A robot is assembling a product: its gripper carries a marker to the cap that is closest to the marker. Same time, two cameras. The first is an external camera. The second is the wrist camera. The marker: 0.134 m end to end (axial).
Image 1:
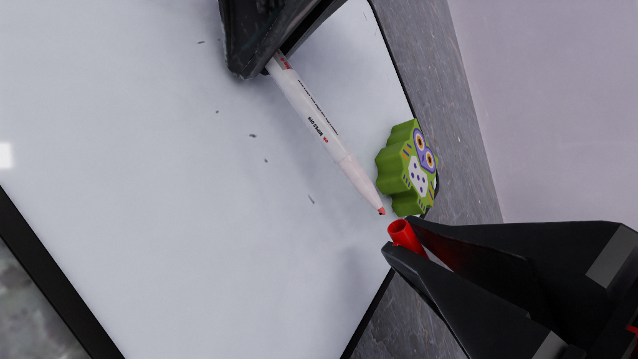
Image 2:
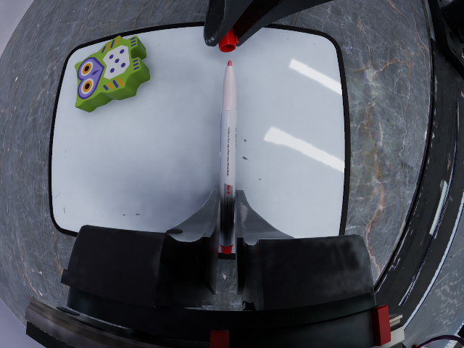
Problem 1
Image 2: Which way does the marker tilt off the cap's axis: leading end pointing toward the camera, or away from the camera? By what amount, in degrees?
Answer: Toward, 12 degrees
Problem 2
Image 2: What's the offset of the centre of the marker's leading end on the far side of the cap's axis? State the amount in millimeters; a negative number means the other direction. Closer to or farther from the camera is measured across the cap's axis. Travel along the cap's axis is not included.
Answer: 2.8
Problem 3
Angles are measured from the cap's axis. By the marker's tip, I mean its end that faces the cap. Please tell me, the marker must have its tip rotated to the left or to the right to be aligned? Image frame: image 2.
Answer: To the left.
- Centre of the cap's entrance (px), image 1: (397,226)
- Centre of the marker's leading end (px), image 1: (384,214)
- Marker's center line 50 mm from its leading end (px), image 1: (321,127)
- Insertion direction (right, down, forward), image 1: [0.53, 0.79, 0.32]
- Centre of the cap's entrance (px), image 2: (227,48)
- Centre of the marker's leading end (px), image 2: (230,60)
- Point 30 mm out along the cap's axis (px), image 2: (235,90)
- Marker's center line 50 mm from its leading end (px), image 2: (228,138)
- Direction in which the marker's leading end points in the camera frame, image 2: [0.02, -0.97, -0.26]
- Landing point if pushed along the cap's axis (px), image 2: (228,50)
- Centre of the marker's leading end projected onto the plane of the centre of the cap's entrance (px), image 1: (391,227)
